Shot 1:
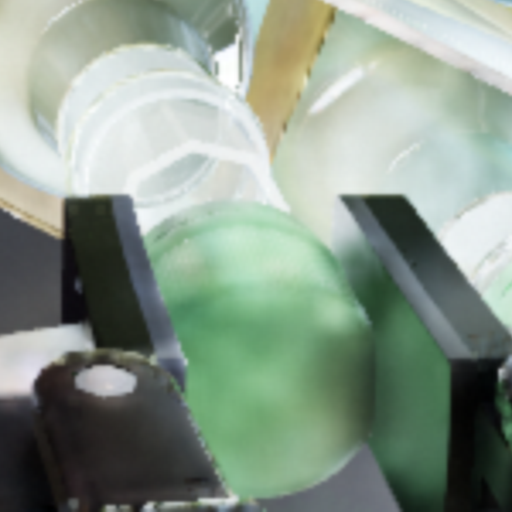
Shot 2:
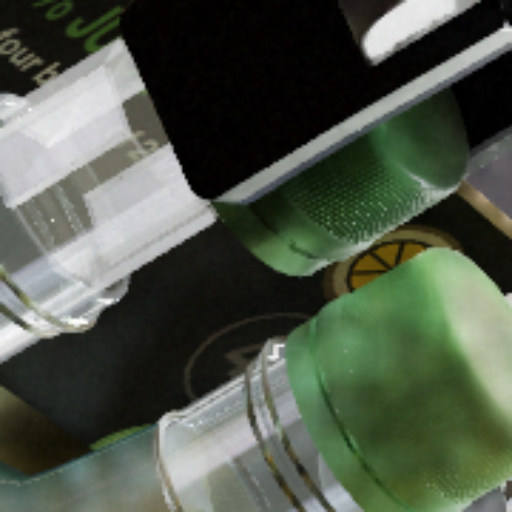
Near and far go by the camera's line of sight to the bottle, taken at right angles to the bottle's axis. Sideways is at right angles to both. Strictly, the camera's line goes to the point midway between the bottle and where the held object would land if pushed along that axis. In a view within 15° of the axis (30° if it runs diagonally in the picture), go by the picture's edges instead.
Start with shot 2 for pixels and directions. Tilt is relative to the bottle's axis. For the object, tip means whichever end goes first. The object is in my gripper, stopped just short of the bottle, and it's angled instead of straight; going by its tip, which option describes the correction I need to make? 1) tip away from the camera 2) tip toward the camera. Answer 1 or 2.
2
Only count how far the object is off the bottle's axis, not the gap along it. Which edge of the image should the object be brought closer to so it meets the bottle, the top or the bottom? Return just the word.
top
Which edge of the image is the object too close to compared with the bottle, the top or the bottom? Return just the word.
bottom
